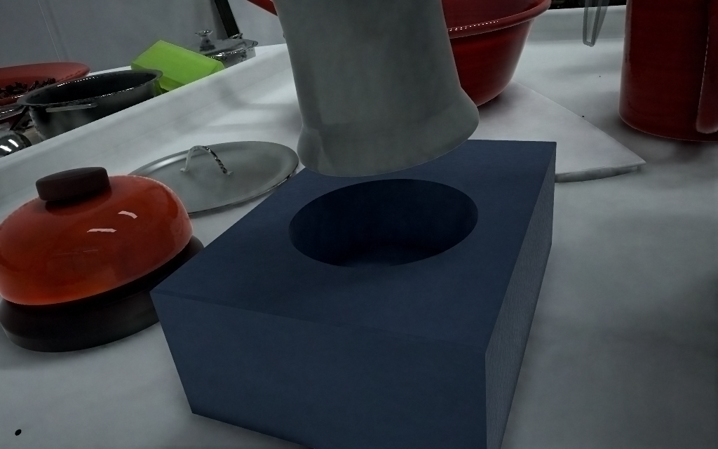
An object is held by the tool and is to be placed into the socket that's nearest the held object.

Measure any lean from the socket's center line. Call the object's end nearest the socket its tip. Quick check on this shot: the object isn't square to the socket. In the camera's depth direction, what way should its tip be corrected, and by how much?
Toward the camera, 2.4°
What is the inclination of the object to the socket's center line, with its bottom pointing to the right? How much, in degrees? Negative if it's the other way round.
+6.0
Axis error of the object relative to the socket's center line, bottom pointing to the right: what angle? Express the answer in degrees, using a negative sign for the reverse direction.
+6.0
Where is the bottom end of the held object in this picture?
(387, 135)
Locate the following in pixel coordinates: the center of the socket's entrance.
(381, 216)
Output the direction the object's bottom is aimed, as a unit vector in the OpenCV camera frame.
[0.22, 0.85, 0.48]
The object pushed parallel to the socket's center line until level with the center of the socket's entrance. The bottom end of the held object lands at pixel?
(395, 214)
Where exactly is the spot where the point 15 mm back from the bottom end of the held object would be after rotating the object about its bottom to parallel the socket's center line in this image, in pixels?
(381, 74)
